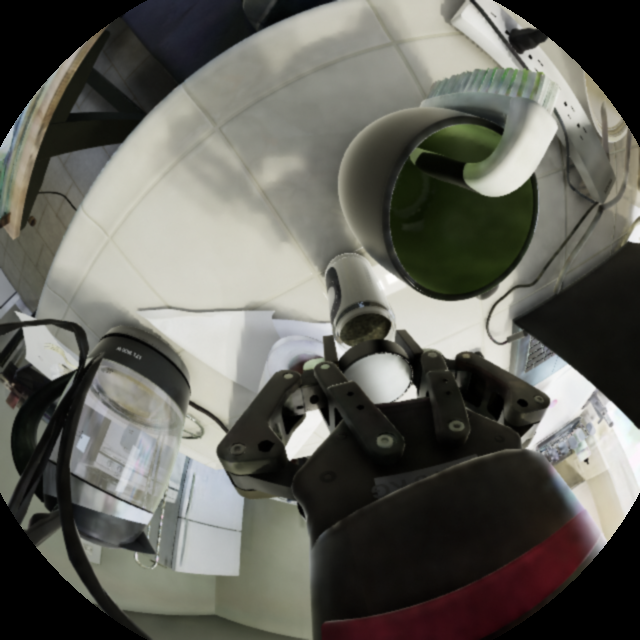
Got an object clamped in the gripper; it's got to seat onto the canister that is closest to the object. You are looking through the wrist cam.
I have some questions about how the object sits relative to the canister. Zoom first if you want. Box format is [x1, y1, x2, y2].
[270, 280, 430, 440]
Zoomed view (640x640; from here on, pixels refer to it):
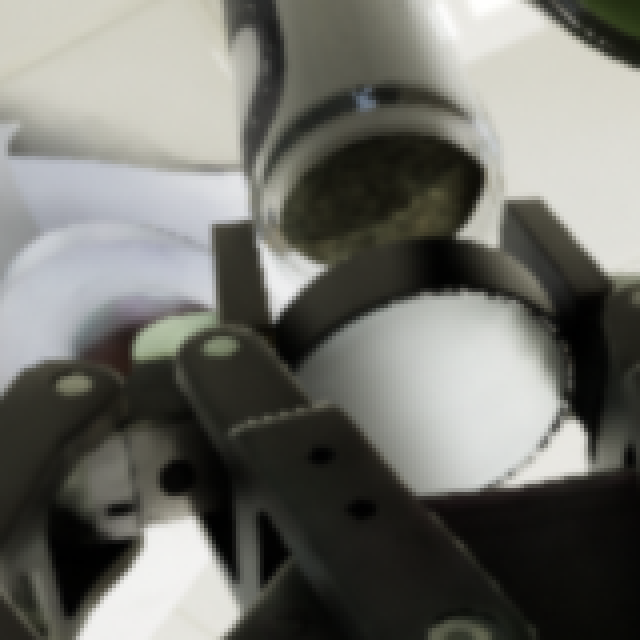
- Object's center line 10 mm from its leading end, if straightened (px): (422, 413)
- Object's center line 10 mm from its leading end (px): (423, 406)
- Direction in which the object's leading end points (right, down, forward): [-0.04, -0.48, 0.87]
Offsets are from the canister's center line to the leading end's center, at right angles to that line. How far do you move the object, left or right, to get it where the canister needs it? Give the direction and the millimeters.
2 mm right
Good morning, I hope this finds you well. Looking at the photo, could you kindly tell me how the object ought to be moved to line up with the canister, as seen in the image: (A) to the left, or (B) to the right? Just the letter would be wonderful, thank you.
B
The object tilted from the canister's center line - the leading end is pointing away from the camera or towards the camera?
Away
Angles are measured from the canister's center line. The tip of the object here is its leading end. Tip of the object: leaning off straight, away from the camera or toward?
Away
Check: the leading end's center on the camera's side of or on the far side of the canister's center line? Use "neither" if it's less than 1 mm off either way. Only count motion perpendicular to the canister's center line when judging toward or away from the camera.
Far side
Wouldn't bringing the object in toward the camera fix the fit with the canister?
Yes
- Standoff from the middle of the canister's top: 28 mm
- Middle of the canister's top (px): (381, 200)
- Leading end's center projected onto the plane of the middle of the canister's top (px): (376, 232)
